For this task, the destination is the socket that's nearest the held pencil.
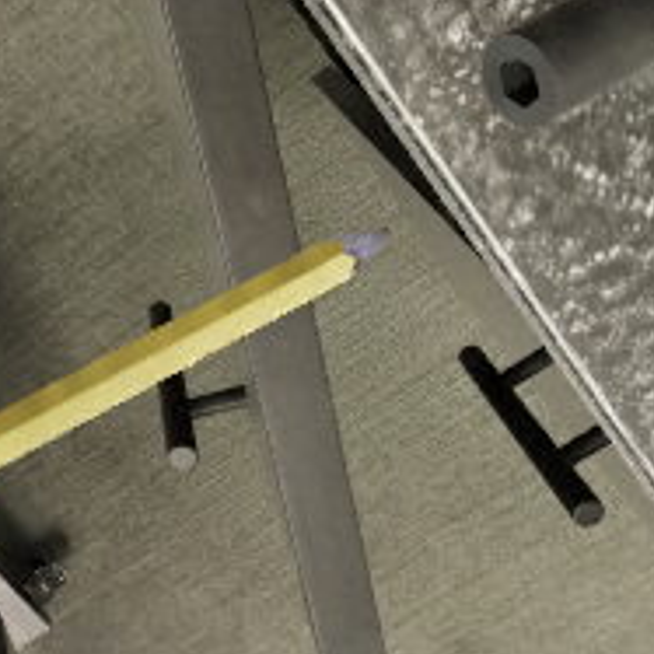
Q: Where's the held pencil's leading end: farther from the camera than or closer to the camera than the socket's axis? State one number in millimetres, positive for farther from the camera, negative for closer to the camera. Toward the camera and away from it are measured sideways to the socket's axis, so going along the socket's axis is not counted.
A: 3.6
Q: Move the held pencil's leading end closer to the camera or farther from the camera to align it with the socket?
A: Closer
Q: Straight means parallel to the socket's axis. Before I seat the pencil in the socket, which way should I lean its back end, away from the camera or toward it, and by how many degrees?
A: Away from the camera, by 5 degrees.
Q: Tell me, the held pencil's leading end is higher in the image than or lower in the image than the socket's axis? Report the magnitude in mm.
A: 10.9 mm lower
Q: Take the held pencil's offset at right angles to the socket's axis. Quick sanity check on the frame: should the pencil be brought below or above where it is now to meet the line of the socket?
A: Above
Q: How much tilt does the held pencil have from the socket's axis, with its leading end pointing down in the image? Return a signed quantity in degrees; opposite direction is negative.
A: 1
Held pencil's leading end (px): (387, 232)
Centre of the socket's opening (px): (518, 82)
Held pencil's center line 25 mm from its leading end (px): (265, 297)
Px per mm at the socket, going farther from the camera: 4.3
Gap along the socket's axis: 31.0 mm
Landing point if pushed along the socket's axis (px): (536, 148)
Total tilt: 6 degrees
